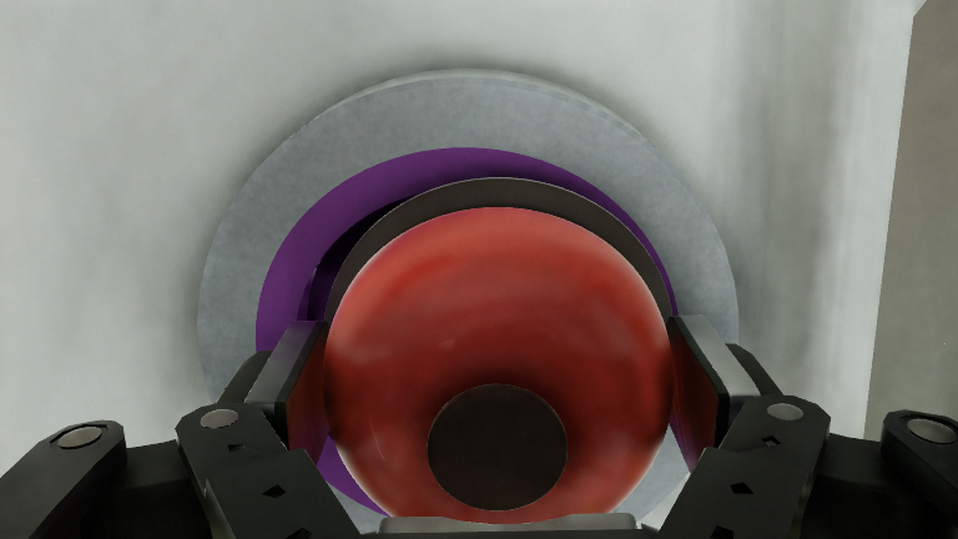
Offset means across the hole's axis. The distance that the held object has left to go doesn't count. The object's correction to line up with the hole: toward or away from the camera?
Away

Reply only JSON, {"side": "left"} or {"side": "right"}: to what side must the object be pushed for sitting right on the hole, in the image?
{"side": "left"}
